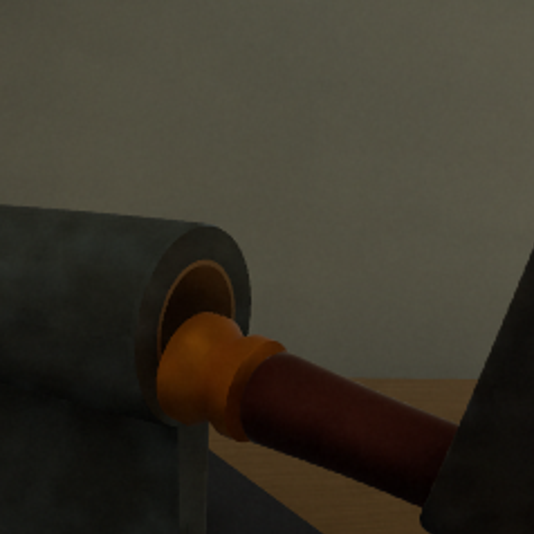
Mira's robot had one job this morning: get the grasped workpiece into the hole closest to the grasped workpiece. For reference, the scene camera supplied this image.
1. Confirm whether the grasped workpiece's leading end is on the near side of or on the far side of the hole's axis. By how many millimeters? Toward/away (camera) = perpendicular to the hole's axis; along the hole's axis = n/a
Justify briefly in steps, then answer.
Leading end at (191, 365), hole at (198, 327)
Gap along the axis ≈ 2.3 mm
Pushed straight in, it lands at (173, 361)
Its miss has a component of 17.5 px to the near side
Scale that way ≈ 5.22 px/mm
Offset = 17.5 / 5.22 = 3.4 mm
So: 3.4 mm to the near side

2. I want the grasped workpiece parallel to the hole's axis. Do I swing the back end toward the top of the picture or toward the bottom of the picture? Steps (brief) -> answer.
Leading end at (191, 365)
20 mm back along its center line: (357, 431)
If it were straight, that would be at (370, 405)
The difference has a component of 28.3 px toward the bottom of the picture
At about 10.92 px/mm, that's 28.3 / 10.92 = 2.6 mm
Its back end leans asin(2.6 / 20) = 7° that way, so its leading end points toward the top of the picture
So: Up

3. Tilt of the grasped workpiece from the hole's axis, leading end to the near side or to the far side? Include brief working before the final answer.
If it were straight, the grasped workpiece would be seen about 57° from end-on
It's seen about 54° from end-on
Its back end leans 57 - 54 = 3° to the near side, so its leading end points to the far side
So: Far side

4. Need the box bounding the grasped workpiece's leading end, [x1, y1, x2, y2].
[152, 310, 227, 418]

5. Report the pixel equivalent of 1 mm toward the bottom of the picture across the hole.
9.4

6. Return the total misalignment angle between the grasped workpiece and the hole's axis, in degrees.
8
